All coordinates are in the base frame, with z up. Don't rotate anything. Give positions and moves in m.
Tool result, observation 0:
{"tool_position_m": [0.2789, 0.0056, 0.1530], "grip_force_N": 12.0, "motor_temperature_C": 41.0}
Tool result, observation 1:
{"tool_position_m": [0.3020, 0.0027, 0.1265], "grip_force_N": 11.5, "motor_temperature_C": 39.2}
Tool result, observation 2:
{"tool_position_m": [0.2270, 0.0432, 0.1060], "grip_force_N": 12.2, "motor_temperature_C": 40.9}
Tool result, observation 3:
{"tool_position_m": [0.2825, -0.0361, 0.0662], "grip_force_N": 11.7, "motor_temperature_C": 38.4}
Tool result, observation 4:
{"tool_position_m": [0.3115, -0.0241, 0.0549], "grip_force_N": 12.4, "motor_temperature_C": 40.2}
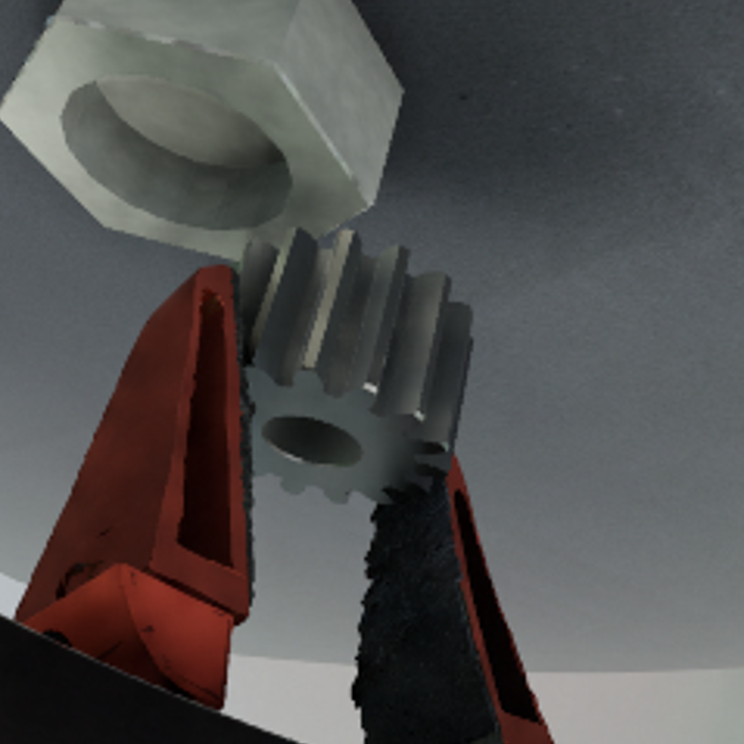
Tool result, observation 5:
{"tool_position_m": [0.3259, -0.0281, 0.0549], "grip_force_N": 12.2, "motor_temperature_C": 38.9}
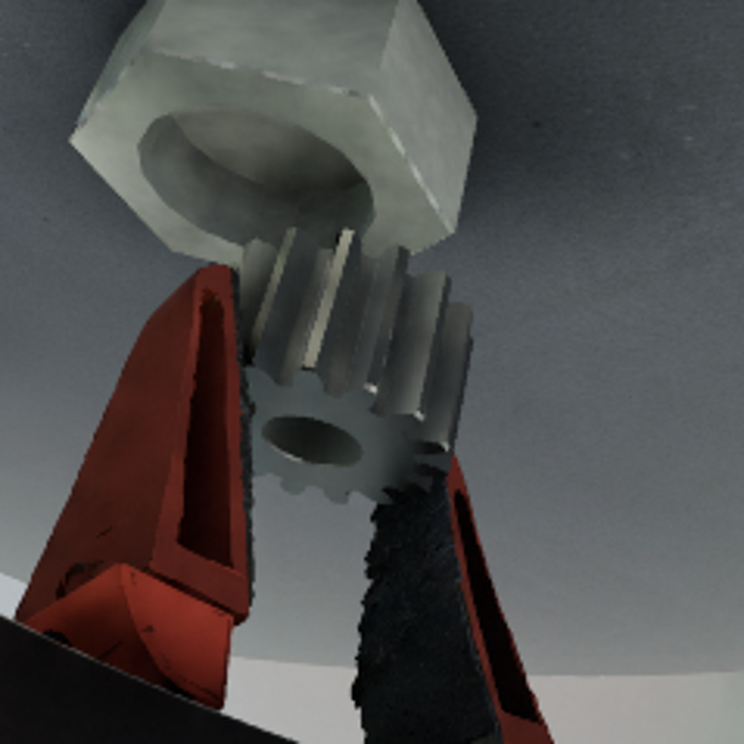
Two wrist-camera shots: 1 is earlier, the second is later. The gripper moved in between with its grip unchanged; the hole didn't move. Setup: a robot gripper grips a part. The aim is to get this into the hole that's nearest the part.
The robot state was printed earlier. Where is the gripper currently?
[0.3259, -0.0281, 0.0549]
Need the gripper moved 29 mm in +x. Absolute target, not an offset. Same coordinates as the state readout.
[0.3549, -0.0281, 0.0549]
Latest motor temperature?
38.9 C
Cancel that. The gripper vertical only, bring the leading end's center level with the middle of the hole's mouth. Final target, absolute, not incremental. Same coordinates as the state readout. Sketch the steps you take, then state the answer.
Now at [0.3259, -0.0281, 0.0549]
Move by [0.0000, 0.0000, -0.0183]
x: 0.3259 + 0.0000 = 0.3259
y: -0.0281 + 0.0000 = -0.0281
z: 0.0549 - 0.0183 = 0.0366
=> [0.3259, -0.0281, 0.0366]
